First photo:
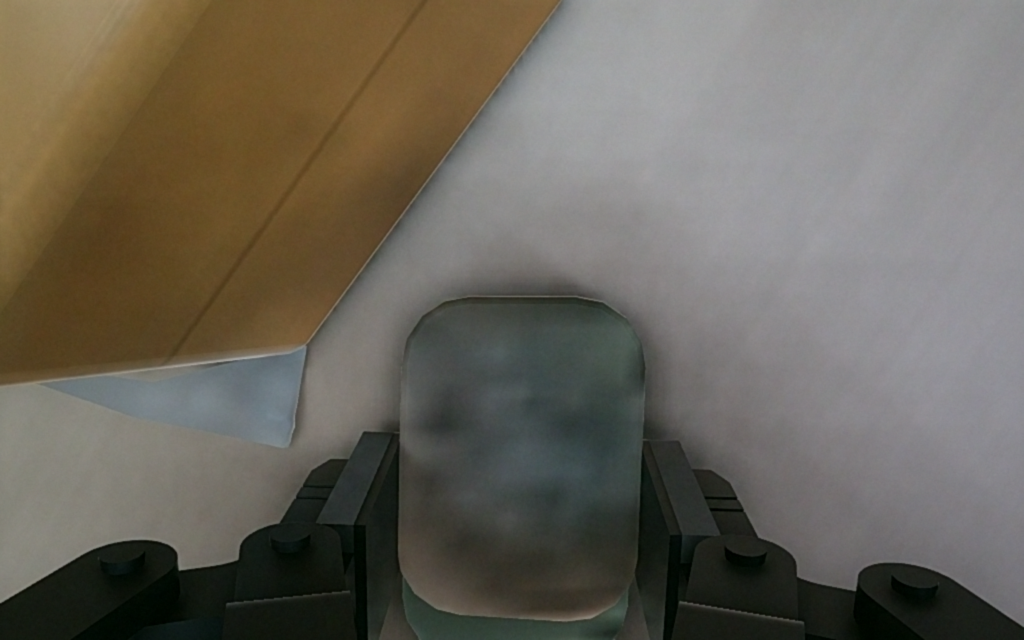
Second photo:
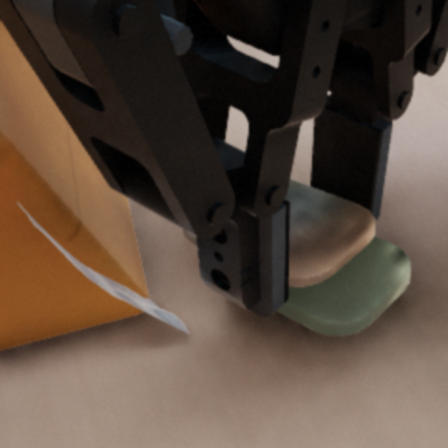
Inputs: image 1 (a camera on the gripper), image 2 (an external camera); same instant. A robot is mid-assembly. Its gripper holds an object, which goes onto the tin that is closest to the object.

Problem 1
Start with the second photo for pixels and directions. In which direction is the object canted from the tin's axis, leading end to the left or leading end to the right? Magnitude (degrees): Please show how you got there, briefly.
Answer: Leading end at [278, 229]
10 mm back along its center line: [274, 201]
If it were straight, that would be at [276, 202]
The difference has a component of 1.9 px to the left
At about 3.55 px/mm, that's 1.9 / 3.55 = 0.5 mm
Its rear end leans asin(0.5 / 10) = 3° that way, so its leading end points to the right
Answer: 3° right
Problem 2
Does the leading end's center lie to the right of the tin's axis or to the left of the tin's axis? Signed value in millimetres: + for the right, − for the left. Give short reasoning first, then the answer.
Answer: Leading end at [278, 229], tin at [312, 257]
Gap along the axis ≈ 4.1 mm
Pushed straight on, it lands at [278, 240]
Its miss has a component of 33.4 px to the left
Scale that way ≈ 3.42 px/mm
Offset = 33.4 / 3.42 = 9.8 mm
Answer: -9.8
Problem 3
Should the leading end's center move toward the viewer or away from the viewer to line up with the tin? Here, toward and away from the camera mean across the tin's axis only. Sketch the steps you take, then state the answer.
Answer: The second photo: leading end at [278, 229], tin at [312, 257]
The first photo: leading end at [519, 456], tin at [516, 520]
Let g be the gap along the axis, d the offset away from the second photo's camera, and s the offset to the right in the second photo
s ≈ -9.8 mm
In the second photo it looks 8.2 mm out along the axis: 0.77 g + 0.64 d + 0.02 s = 8.2
In the first photo it looks -10.3 mm out along the axis: 0.37 g - 0.58 d + 0.72 s = -10.3
Solving: g = 4.1 mm, d = 8.2 mm
Answer: Toward
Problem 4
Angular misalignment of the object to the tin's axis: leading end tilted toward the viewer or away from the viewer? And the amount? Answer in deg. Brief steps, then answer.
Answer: If it were straight, the object would be seen about 52° from end-on
It's seen about 54° from end-on
Its rear end leans 54 - 52 = 2° away from the viewer, so its leading end points toward the viewer
Answer: 2° toward
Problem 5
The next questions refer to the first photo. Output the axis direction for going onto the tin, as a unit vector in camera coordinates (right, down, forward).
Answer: [0.01, -0.17, 0.99]
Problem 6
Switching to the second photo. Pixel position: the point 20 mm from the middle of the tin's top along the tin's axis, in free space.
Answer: [311, 200]
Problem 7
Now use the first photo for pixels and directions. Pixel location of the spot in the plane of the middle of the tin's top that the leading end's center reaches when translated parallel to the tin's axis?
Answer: [519, 448]
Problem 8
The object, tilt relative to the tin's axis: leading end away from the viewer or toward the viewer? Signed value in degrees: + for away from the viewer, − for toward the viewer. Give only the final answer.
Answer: 3
